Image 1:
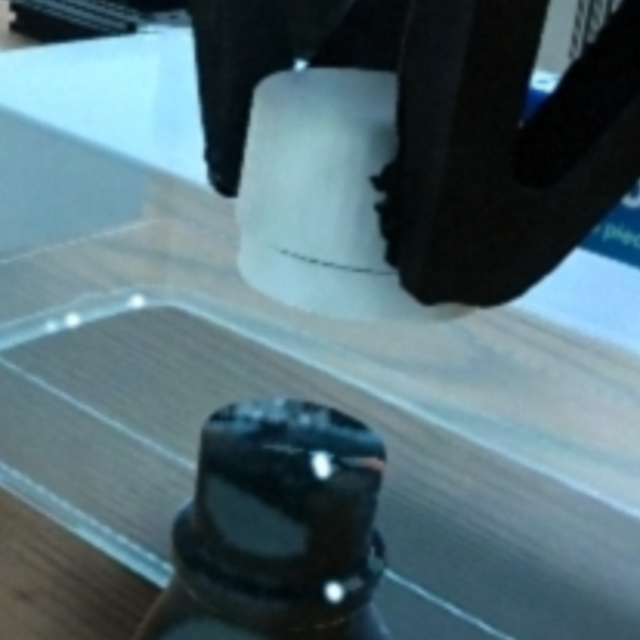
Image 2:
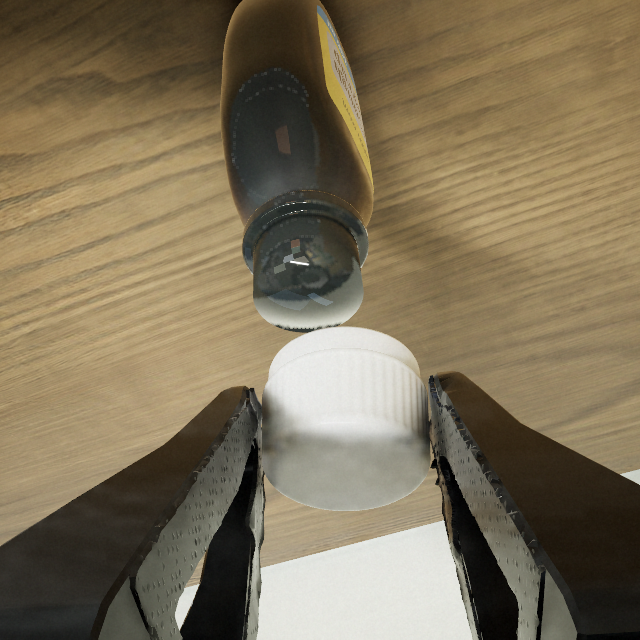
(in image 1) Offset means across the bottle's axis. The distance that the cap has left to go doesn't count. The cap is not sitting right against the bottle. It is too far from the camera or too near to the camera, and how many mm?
Too near to the camera, by 3.6 mm.
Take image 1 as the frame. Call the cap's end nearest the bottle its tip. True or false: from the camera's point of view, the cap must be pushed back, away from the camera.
True
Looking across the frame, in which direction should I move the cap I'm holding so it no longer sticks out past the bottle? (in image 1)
To the left.
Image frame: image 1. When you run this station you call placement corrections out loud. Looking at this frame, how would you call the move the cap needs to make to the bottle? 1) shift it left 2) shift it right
1
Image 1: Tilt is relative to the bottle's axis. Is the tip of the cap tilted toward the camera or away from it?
toward
